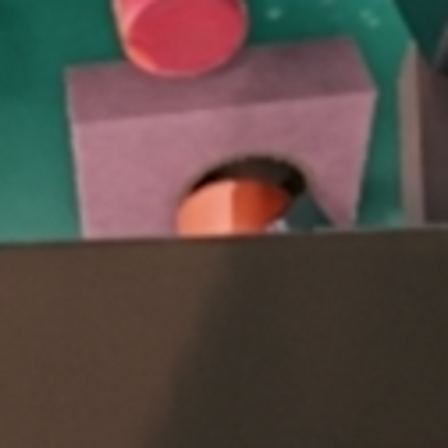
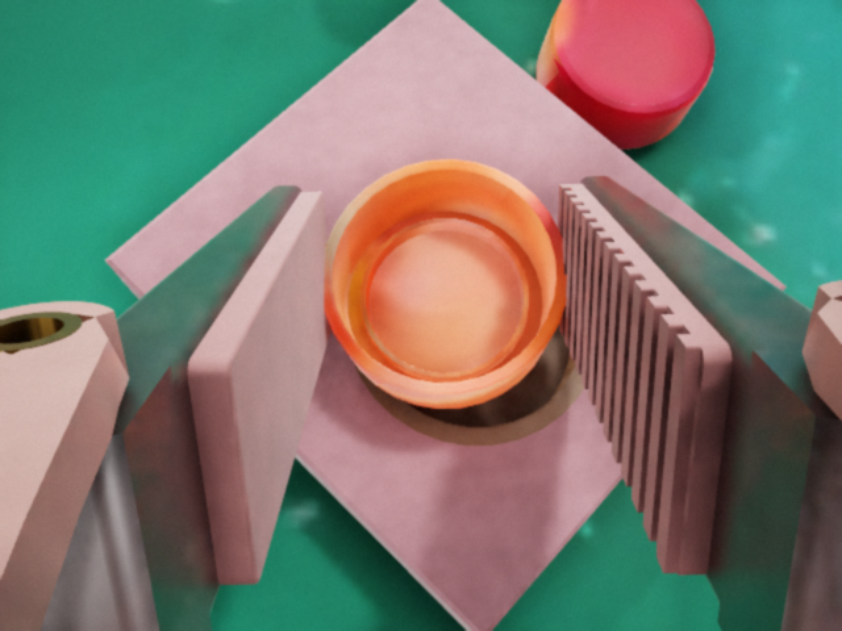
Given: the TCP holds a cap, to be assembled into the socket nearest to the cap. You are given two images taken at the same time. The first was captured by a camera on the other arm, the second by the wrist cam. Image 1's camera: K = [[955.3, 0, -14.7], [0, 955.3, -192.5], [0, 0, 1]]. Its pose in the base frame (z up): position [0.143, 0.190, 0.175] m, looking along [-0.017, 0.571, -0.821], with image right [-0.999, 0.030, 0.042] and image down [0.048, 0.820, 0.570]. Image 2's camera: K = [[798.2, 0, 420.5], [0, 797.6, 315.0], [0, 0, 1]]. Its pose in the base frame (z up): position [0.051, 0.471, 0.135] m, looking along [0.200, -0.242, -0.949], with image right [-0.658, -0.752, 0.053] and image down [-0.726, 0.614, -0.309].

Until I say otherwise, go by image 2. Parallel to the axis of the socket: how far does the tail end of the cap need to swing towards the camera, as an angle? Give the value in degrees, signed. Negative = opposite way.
-2
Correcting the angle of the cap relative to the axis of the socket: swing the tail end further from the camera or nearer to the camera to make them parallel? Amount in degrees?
2° further
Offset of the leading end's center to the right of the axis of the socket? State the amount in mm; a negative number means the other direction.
-4.9
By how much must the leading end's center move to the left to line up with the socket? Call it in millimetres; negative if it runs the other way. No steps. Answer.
-4.9
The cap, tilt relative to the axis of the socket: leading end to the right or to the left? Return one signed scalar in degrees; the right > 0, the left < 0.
3
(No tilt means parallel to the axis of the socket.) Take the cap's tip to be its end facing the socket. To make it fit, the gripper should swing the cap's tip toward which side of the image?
Left
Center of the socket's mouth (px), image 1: x=247, y=194
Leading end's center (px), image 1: x=235, y=210
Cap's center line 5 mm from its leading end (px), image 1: x=239, y=227
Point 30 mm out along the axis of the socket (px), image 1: x=278, y=299
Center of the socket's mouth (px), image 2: x=474, y=316
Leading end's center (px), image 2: x=444, y=303
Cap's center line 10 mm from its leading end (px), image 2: x=446, y=280
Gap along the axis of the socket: 2.9 mm
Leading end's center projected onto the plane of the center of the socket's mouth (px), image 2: x=443, y=309
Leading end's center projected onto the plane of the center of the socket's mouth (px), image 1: x=232, y=200
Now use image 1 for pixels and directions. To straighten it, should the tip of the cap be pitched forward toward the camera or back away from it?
The tip should be pitched back away from the camera.
